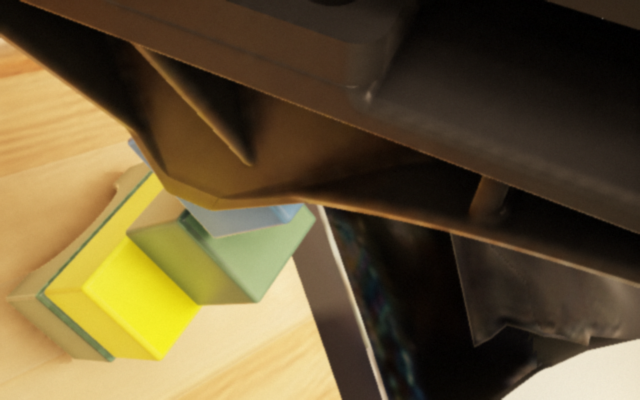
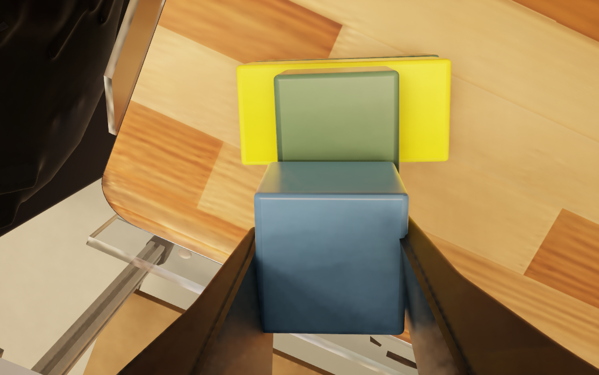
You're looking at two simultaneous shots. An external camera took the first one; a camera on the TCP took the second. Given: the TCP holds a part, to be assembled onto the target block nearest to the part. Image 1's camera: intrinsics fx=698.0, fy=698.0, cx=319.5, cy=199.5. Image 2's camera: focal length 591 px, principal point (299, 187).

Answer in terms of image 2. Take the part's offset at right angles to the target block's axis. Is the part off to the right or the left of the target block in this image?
The left

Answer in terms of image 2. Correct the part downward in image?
No

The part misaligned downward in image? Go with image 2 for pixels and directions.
Yes

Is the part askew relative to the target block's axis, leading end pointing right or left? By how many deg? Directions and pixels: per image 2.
left, 1°

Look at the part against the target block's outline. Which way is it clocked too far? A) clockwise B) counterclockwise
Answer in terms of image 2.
A

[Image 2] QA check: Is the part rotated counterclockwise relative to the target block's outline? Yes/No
No
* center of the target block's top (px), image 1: (254, 219)
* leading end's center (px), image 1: (209, 150)
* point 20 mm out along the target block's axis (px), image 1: (305, 208)
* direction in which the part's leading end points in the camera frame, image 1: [-0.62, 0.15, 0.77]
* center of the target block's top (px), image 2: (337, 135)
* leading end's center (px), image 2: (331, 220)
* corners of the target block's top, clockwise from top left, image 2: (272, 74), (400, 70), (399, 194), (278, 197)
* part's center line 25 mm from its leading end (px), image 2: (331, 259)
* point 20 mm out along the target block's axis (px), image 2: (337, 151)
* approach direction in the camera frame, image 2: [0.06, -0.24, 0.97]
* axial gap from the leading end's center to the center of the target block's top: 2.7 mm
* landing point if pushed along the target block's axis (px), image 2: (331, 217)
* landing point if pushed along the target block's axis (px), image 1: (203, 153)
